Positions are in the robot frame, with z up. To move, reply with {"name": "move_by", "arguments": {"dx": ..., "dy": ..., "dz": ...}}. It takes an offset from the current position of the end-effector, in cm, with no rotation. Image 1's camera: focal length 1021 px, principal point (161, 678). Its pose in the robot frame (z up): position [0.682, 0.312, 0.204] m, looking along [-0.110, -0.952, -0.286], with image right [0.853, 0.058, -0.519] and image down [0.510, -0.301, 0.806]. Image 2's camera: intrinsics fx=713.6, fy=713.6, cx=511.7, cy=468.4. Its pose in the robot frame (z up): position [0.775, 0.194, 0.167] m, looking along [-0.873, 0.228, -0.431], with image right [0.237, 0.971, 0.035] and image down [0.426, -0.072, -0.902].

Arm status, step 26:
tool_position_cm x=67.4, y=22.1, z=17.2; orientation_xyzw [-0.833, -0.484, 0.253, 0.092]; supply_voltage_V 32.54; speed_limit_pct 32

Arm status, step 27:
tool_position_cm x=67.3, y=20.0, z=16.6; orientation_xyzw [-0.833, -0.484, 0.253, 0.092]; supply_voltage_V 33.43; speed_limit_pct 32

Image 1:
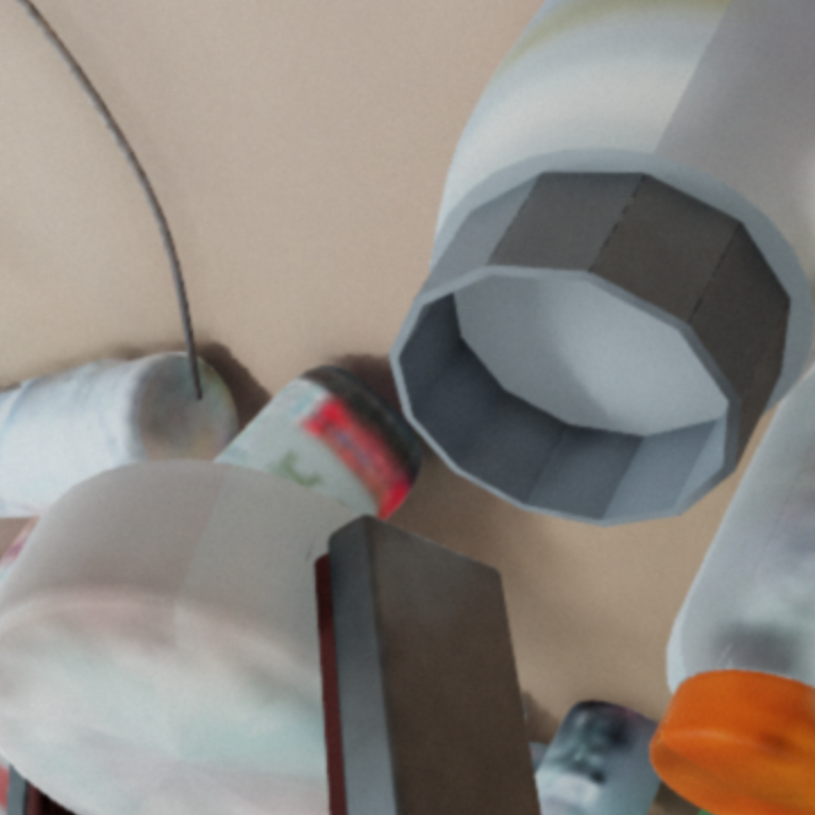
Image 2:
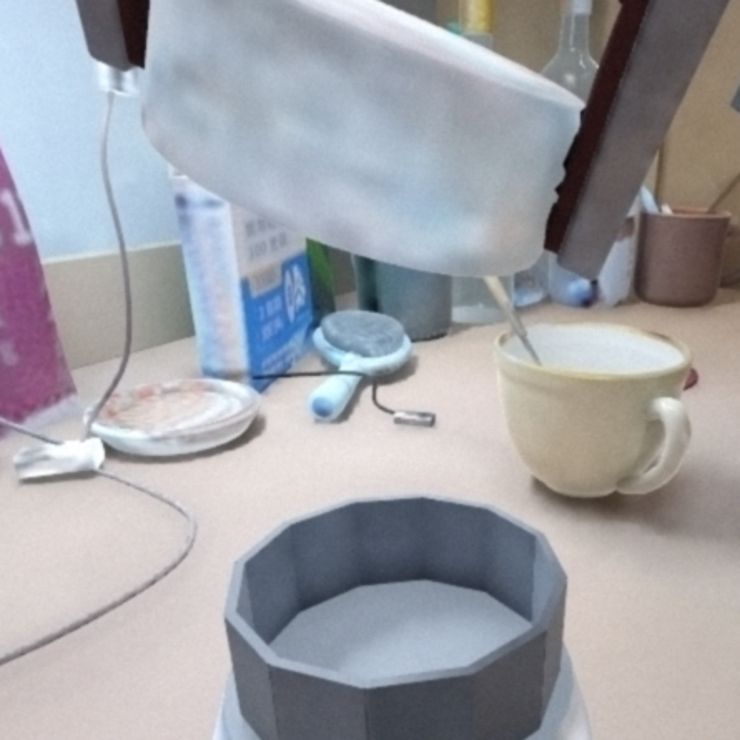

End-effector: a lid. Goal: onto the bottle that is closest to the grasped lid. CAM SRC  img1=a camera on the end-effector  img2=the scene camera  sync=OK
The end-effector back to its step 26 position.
{"name": "move_by", "arguments": {"dx": 0.1, "dy": 2.1, "dz": 0.6}}
